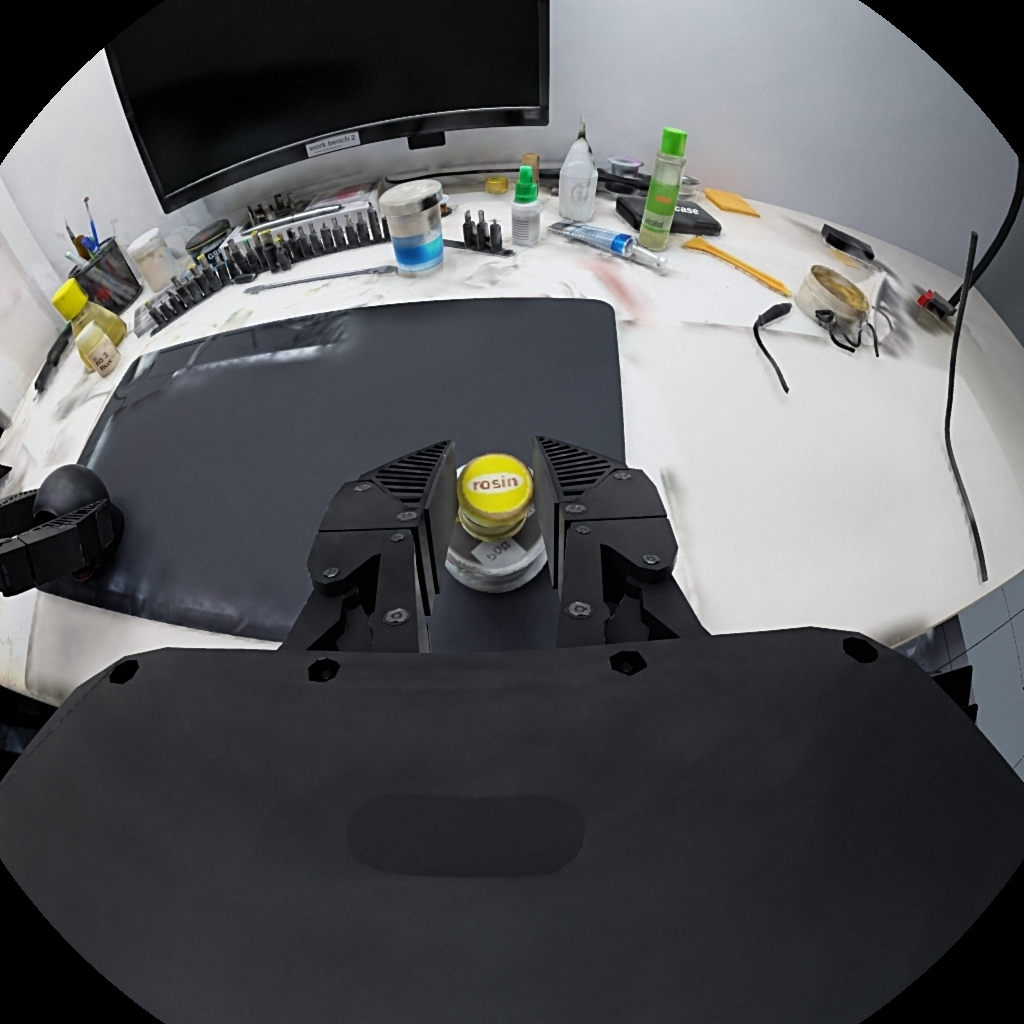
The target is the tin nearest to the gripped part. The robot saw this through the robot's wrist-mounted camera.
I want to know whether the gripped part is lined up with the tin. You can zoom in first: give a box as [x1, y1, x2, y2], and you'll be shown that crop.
[420, 450, 550, 580]
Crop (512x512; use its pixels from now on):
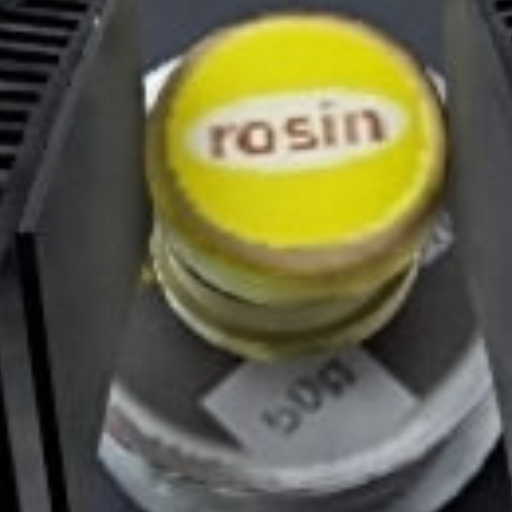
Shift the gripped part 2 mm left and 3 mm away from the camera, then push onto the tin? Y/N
Yes. It's already straight, so go ahead.
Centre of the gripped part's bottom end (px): [299, 171]
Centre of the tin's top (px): [280, 191]
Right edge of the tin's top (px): [406, 176]
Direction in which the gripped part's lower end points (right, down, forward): [0.00, 0.44, 0.90]
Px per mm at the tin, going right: 9.4
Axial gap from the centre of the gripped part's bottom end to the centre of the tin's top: 9 mm
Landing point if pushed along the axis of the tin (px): [303, 212]
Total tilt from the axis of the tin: 1 degree
